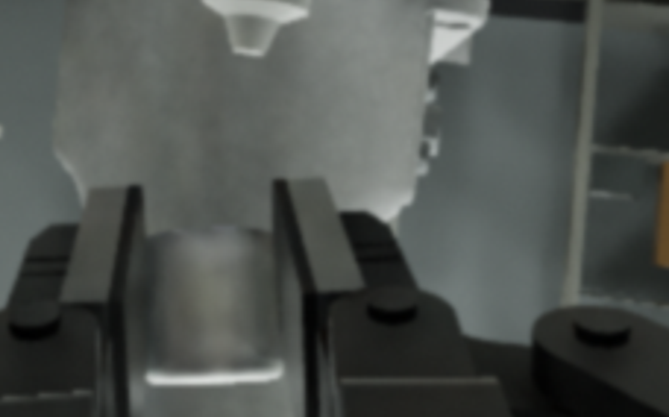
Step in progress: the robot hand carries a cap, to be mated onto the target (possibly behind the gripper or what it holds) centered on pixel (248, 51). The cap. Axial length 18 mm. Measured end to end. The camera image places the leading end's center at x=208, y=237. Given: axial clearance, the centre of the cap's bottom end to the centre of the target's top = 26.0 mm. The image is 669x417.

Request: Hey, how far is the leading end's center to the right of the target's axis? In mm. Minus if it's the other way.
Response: -2
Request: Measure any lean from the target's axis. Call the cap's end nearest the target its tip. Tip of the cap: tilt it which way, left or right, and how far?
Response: 10° to the right
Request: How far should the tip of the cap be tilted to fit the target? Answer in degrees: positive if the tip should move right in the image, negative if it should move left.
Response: +10°
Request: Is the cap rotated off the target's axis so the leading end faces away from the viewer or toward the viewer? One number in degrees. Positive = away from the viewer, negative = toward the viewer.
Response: +10
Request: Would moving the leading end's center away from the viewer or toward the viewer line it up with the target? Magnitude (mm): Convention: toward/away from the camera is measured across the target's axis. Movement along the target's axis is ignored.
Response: Hard to tell from this view: somewhere between 3 mm toward and 10 mm away. A closer look or another angle would help.
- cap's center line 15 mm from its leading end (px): x=213, y=354
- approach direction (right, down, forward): [0.14, -0.98, 0.16]
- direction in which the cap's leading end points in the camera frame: [-0.04, -0.94, 0.33]
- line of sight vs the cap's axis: 81 degrees
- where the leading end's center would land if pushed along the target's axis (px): x=233, y=47
